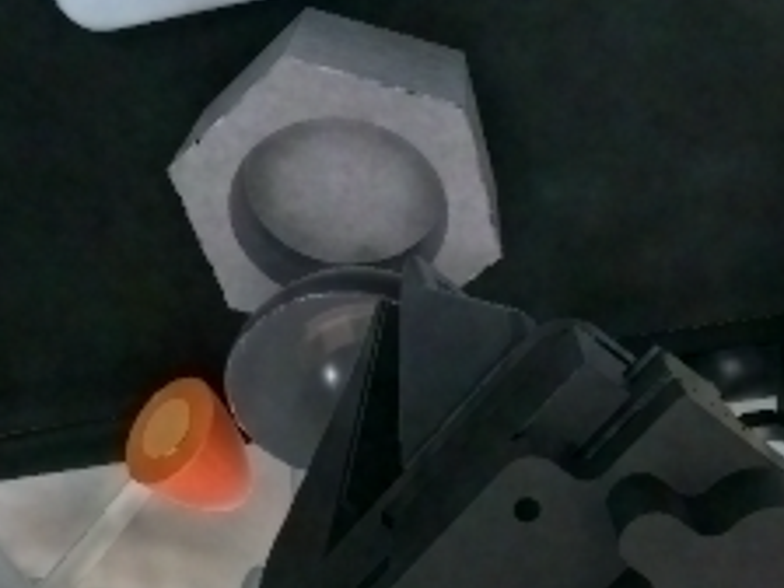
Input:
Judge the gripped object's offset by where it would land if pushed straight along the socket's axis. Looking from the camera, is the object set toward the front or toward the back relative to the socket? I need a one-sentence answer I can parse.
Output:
It is set toward the back.
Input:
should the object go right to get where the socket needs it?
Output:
no
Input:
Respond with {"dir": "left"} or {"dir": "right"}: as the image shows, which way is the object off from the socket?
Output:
{"dir": "right"}
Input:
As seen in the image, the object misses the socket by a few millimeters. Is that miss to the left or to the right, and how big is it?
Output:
To the right, 10.0 mm
